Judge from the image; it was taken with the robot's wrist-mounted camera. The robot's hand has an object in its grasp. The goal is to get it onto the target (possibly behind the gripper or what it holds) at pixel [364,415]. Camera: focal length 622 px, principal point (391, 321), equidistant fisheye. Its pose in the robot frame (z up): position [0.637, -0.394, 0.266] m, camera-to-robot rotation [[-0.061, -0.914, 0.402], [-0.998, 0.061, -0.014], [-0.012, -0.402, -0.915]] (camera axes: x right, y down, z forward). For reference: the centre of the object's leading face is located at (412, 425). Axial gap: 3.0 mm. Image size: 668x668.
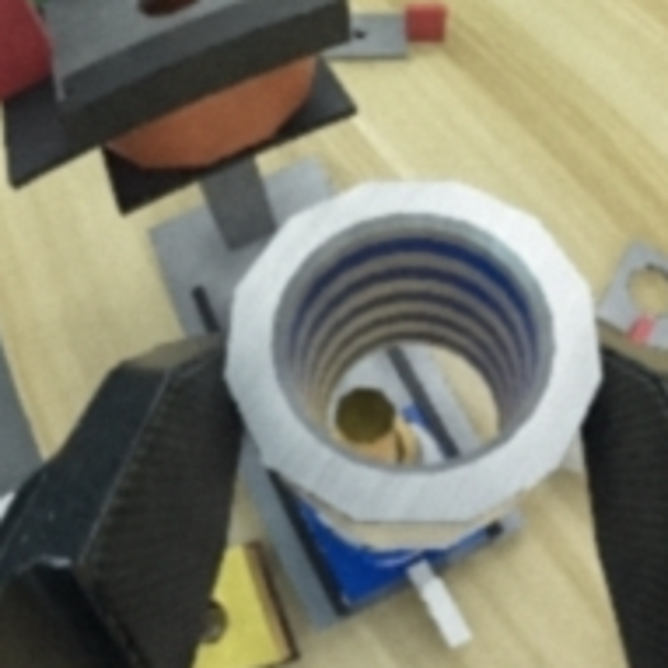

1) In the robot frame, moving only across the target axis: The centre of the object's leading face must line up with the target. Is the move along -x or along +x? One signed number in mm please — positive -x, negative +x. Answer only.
-3.4

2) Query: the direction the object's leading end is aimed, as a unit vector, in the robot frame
[-0.01, -0.02, -1.00]

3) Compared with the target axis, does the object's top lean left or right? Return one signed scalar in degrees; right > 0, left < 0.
-1

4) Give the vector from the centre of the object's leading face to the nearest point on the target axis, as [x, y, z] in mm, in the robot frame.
[3.4, 8.9, 0.0]

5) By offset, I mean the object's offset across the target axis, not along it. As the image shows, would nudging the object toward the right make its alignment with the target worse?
Yes

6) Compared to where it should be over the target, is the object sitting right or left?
right

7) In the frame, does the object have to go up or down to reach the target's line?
It has to go up in the frame.

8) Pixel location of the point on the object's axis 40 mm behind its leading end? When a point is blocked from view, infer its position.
(413, 344)

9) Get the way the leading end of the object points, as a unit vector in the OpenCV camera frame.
[0.03, 0.41, 0.91]

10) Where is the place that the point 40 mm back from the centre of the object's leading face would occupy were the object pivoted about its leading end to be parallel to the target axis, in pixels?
(418, 348)

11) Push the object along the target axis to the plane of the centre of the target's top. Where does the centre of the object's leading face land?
(412, 429)
